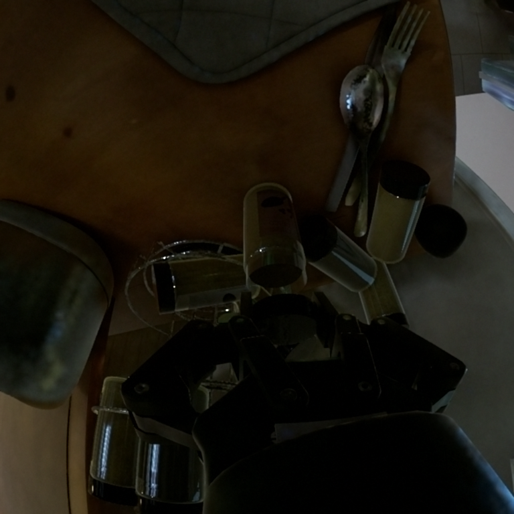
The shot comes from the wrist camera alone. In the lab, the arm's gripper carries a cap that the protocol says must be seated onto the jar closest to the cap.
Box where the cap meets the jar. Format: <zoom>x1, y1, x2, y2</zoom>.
<zoom>210, 200, 350, 340</zoom>
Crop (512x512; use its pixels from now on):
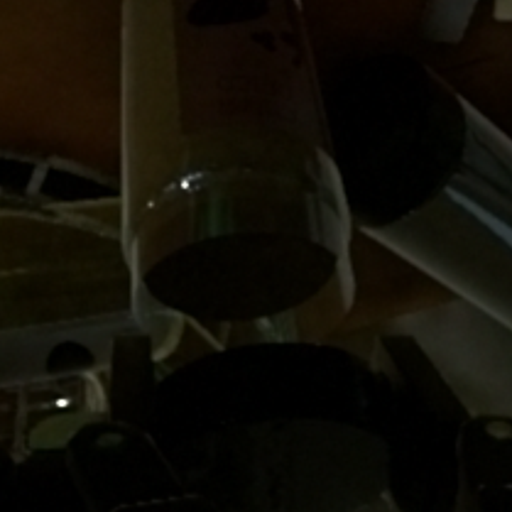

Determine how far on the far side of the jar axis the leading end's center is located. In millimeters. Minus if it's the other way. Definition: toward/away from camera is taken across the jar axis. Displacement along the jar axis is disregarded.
9

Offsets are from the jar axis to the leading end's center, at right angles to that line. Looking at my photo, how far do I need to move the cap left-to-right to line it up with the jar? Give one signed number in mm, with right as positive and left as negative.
-2 mm

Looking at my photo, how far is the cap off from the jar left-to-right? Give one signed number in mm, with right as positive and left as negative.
+2 mm

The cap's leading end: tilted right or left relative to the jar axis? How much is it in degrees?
Right, 1°

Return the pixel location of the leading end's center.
[269, 412]

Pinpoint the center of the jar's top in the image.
[239, 264]

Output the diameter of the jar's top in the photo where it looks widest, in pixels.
202 px

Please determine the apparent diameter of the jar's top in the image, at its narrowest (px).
124 px

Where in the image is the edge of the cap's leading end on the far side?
[274, 468]

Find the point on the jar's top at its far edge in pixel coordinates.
[246, 321]

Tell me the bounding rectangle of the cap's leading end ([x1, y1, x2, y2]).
[143, 340, 393, 469]

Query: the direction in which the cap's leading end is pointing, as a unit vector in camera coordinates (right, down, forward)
[-0.01, -0.73, 0.68]

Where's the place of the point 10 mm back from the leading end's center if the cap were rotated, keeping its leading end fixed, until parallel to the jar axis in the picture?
[275, 463]

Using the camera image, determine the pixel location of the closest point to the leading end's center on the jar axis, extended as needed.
[252, 389]

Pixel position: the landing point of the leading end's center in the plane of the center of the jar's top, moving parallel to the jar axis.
[255, 289]
